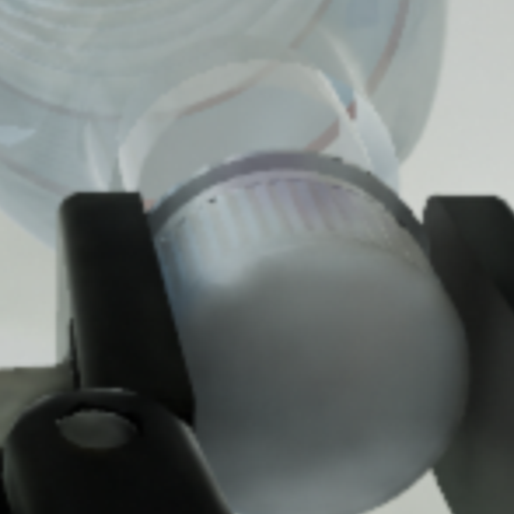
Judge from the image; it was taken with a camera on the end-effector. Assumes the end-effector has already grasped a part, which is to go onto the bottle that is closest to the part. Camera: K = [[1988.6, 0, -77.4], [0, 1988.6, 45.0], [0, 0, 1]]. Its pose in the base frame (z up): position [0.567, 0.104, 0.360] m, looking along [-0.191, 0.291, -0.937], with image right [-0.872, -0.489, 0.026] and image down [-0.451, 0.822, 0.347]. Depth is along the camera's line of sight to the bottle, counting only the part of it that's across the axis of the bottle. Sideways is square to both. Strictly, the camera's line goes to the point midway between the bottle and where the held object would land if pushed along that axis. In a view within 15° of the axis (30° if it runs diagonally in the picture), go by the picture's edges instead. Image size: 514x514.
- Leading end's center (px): (273, 296)
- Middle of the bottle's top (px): (254, 196)
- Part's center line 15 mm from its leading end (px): (306, 381)
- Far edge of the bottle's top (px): (295, 295)
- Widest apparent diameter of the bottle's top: 245 px
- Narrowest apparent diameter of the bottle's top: 217 px
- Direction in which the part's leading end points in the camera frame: [-0.01, -0.32, 0.95]
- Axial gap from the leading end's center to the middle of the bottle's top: 15.5 mm
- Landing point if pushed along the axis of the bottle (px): (241, 217)
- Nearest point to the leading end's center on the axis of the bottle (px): (287, 273)
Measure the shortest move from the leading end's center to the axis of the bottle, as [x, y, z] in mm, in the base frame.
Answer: [0.1, -2.4, 0.0]
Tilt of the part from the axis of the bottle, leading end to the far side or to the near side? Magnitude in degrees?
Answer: Far side, 2°
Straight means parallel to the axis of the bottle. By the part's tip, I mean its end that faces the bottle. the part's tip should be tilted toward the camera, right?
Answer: yes
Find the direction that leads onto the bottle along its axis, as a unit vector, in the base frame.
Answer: [0.00, 0.00, -1.00]
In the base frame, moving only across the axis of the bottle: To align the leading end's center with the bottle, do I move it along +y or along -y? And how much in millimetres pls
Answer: -y, 2.4 mm
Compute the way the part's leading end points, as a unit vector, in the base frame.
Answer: [-0.03, 0.02, -1.00]
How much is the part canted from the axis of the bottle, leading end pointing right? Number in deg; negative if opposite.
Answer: 0
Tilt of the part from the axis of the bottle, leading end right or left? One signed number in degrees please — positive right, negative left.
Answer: 0
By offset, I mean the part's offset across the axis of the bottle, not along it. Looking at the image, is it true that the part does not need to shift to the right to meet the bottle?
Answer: No
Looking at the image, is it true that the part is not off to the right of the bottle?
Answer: Yes
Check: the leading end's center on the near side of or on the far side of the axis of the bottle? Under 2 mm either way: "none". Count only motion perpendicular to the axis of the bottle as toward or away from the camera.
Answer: none
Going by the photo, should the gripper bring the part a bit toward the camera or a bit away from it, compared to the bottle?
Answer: A bit toward the camera, 1.5 mm.
